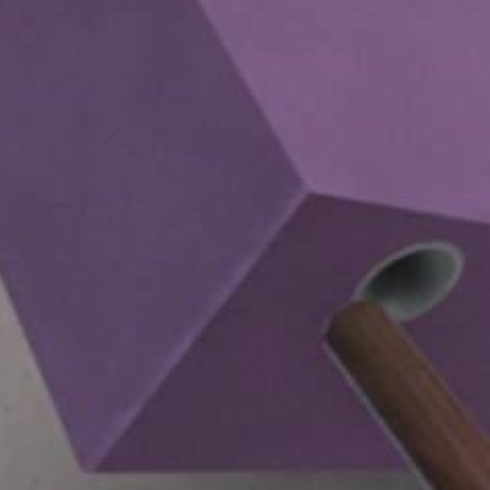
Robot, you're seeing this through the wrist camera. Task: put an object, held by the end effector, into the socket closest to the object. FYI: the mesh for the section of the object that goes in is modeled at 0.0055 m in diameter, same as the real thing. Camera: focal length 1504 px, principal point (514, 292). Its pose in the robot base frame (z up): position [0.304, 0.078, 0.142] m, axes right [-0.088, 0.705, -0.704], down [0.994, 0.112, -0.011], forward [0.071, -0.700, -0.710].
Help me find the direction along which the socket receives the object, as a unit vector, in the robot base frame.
[-0.66, -0.75, 0.00]
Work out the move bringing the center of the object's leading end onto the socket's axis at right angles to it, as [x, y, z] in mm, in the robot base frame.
[6.2, -5.4, -17.2]
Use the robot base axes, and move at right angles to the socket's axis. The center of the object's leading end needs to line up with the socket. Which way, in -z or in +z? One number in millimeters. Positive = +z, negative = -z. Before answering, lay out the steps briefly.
Move right ≈ 5.1 mm, along [-0.57, 0.50, -0.66]
Move away from the camera ≈ 18.3 mm, along [0.50, -0.43, -0.75]
z: 5.1 × -0.66 + 18.3 × -0.75 = -17.1 mm
Answer: -17.1
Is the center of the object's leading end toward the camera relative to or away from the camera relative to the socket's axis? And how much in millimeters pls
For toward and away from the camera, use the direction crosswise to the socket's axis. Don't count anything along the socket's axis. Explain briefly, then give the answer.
Leading end at (346, 316), socket at (407, 285)
Gap along the axis ≈ 10.7 mm
Pushed straight in, it lands at (283, 204)
Its miss has a component of 131.3 px toward the camera
Scale that way ≈ 7.17 px/mm
Offset = 131.3 / 7.17 = 18.3 mm
Answer: Toward, 18.3 mm
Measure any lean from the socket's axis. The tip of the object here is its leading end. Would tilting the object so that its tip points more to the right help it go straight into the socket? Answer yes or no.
yes
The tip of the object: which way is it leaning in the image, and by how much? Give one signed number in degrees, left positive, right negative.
7°
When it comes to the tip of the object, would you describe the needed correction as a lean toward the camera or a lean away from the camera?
Away
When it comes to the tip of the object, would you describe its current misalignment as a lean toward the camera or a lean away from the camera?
Toward
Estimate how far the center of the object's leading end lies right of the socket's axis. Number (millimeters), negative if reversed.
-5.1
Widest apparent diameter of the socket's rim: 106 px
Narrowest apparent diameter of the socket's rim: 55 px
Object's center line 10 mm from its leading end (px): (431, 428)
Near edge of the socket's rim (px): (394, 259)
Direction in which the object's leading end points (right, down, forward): [-0.60, -0.74, 0.32]
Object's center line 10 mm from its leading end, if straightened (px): (410, 431)
